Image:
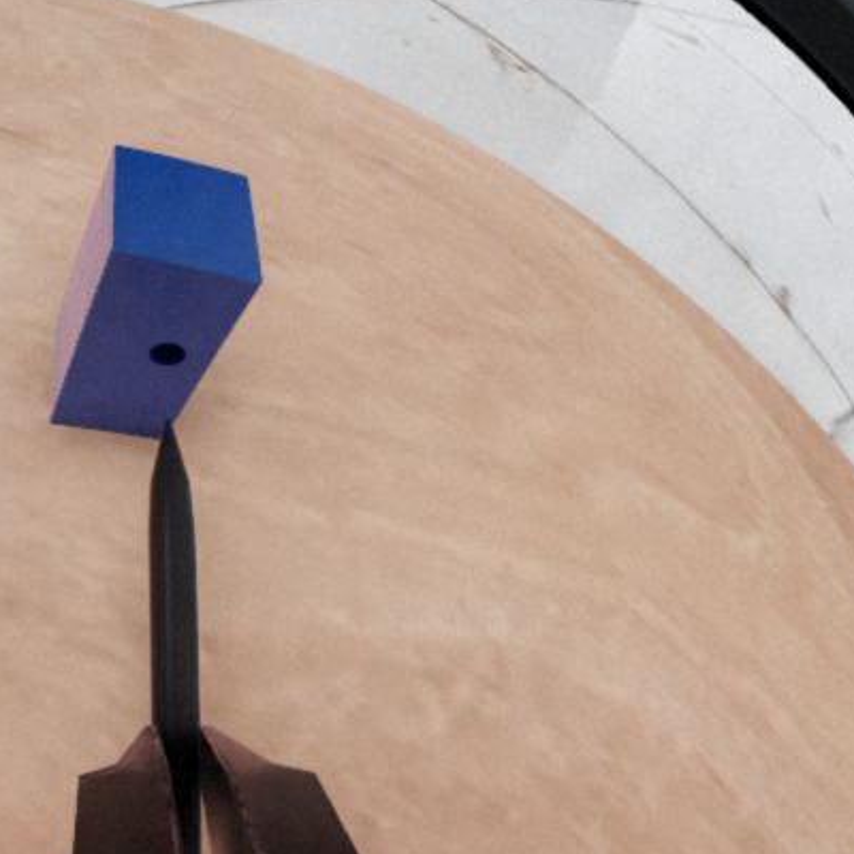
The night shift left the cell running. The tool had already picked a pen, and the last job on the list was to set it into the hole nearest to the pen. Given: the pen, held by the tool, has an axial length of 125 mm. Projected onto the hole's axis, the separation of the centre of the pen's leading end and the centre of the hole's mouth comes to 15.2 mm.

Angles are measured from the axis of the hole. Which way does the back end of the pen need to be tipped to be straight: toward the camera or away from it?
The back end needs to be tipped toward the camera.
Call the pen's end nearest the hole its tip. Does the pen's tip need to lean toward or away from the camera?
It needs to lean away from the camera.
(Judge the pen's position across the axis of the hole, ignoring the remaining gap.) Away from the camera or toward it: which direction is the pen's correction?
Toward the camera.
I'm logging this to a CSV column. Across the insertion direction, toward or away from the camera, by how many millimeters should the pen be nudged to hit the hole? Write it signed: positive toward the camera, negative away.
1.8
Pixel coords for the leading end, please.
[167, 419]
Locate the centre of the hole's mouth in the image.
[167, 354]
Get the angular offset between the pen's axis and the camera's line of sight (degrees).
62.1
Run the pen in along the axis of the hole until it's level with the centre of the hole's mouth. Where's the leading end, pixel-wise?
[166, 360]
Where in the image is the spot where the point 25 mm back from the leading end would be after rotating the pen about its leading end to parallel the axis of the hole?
[169, 532]
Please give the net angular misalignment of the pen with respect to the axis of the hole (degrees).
6.9
